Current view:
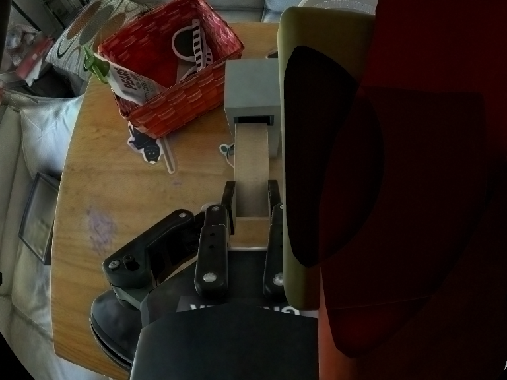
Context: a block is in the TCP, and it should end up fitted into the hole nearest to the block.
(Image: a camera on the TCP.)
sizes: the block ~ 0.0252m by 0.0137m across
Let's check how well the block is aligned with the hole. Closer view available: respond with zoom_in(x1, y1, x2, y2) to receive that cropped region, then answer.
zoom_in(160, 110, 350, 300)
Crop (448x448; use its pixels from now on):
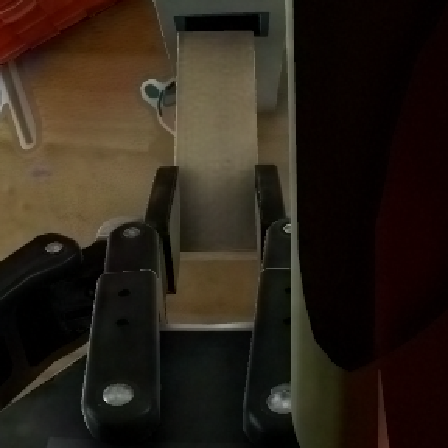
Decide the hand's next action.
Tilt the block's back end 4.2° away from the camera, pivoting on its leading end. Move the block 2.3 mm right and 6.1 mm towards the camera. Then slide it straight in.
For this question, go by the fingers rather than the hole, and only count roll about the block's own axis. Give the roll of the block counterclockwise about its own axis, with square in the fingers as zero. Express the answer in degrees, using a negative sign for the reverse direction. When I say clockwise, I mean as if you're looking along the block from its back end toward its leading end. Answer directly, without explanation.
-1.0
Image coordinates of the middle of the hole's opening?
(222, 26)
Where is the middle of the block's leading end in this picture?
(216, 40)
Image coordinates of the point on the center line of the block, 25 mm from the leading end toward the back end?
(216, 106)
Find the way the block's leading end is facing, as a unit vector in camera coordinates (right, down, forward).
[-0.01, -0.95, 0.30]
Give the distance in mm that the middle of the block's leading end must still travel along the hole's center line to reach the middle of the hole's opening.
2.3 mm
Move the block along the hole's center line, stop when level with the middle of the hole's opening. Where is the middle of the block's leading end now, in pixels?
(215, 34)
